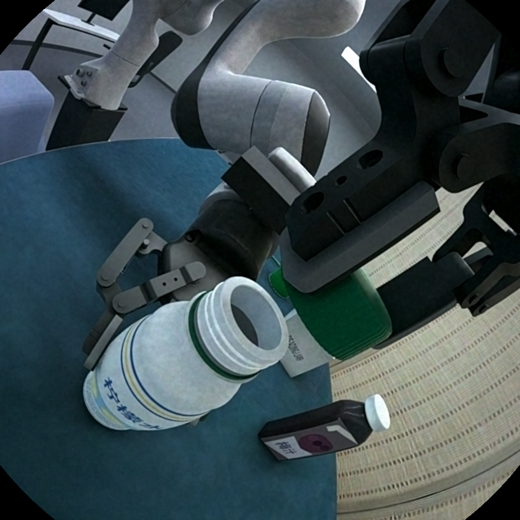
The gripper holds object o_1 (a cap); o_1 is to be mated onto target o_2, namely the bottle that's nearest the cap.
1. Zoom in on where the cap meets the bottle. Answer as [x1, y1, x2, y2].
[130, 210, 380, 460]
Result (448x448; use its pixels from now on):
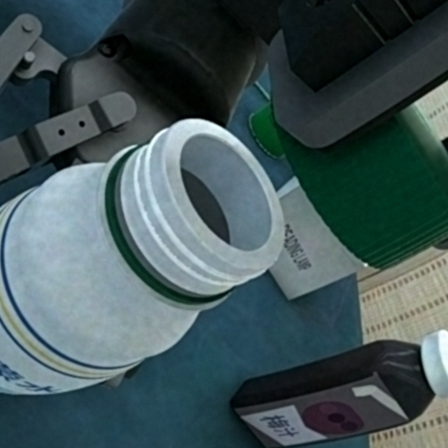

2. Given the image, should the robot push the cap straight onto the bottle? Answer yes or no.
No. Shift the cap 7.9 mm toward the top of the picture and 6.0 mm toward the viewer. Then slide it straight on.

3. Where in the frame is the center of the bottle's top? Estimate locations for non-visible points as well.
(231, 189)

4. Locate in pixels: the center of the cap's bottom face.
(341, 168)

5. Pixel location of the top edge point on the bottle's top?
(187, 116)

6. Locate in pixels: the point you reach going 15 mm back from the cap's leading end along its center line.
(408, 125)

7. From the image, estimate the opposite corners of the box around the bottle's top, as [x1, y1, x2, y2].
[162, 117, 286, 270]

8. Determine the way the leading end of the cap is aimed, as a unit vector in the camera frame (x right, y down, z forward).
[-0.72, 0.56, 0.40]

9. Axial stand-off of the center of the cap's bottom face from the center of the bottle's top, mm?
19.5 mm

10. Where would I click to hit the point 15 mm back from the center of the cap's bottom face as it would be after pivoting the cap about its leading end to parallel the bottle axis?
(408, 125)

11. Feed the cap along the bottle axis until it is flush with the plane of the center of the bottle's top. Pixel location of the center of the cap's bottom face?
(264, 214)
